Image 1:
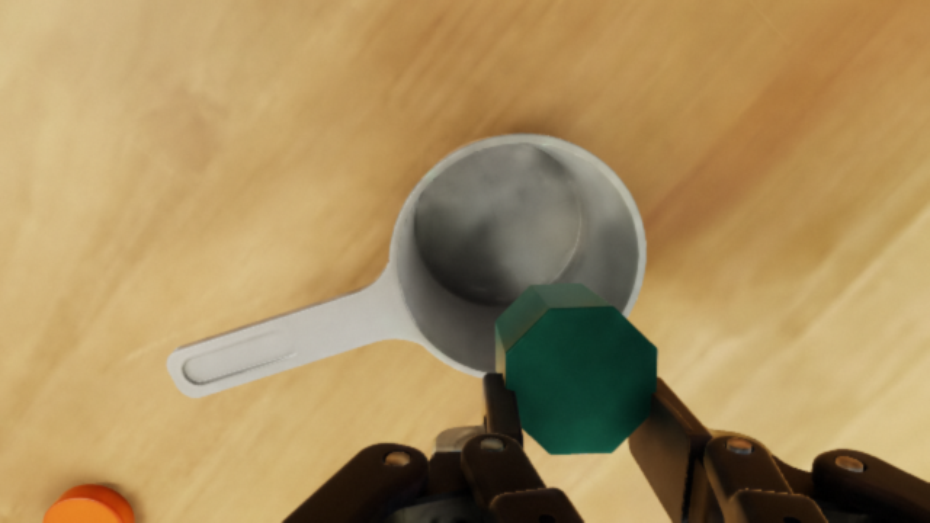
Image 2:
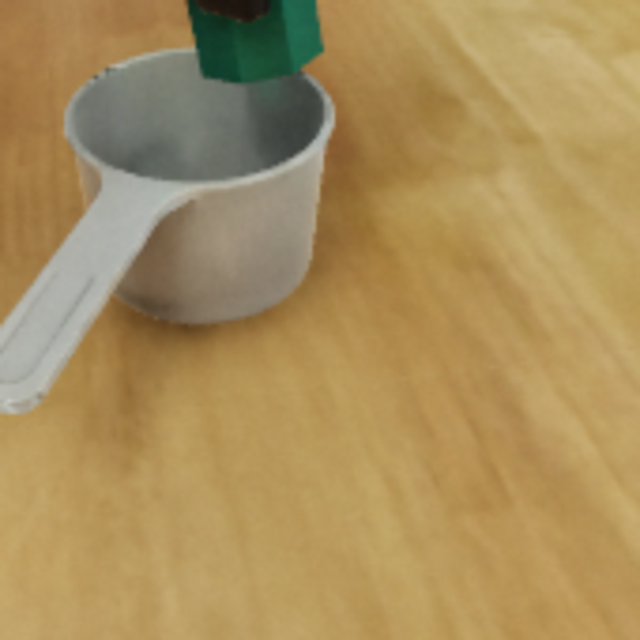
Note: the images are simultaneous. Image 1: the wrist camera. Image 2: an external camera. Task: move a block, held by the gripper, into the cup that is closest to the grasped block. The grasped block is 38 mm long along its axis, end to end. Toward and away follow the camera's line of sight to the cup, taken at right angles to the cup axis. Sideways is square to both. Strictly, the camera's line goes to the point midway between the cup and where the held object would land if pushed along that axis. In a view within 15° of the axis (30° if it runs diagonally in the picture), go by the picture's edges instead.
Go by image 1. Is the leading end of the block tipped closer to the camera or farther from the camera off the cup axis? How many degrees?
10° farther
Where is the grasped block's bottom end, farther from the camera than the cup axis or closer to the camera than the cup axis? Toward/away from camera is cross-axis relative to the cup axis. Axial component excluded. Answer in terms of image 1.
farther
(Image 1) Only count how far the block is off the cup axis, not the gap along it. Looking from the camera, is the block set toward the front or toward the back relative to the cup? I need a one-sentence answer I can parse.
It is set toward the back.
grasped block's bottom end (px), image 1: (556, 343)
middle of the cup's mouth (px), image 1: (519, 265)
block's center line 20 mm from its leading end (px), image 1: (568, 361)
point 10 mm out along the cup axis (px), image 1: (523, 274)
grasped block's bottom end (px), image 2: (260, 55)
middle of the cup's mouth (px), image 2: (198, 109)
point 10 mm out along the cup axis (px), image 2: (197, 82)
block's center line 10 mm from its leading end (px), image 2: (254, 25)
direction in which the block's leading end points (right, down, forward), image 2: [0.19, 0.88, 0.43]
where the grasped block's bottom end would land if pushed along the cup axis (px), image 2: (260, 117)
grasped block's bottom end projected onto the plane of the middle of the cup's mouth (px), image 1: (542, 316)
